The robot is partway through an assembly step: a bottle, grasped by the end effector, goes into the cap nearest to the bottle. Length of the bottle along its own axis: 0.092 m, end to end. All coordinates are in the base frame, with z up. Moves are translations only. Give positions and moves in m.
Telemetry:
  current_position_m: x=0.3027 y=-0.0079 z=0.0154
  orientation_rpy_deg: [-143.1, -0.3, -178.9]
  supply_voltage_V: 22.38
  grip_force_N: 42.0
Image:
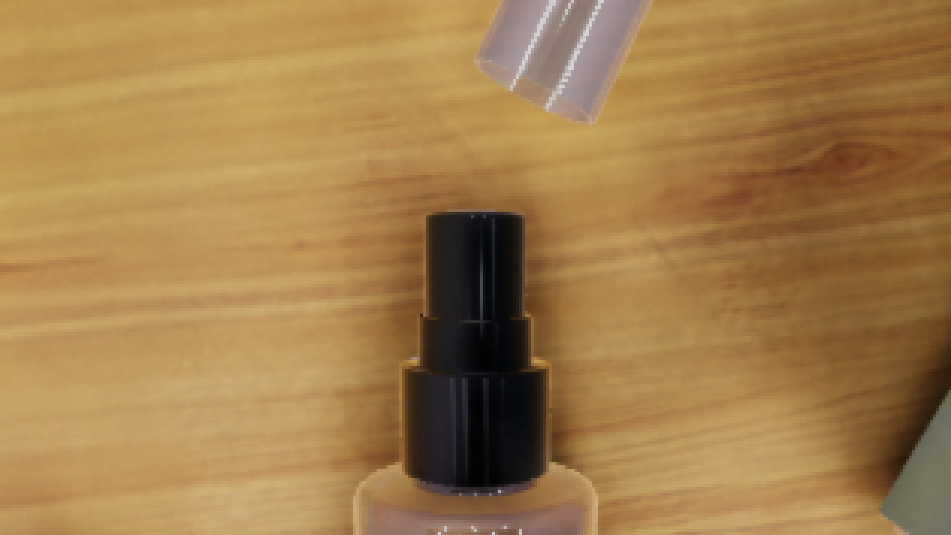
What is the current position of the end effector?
x=0.3027 y=-0.0079 z=0.0154
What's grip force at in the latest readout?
42.0 N
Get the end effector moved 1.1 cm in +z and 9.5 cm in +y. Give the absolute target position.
x=0.3027 y=0.0871 z=0.0264
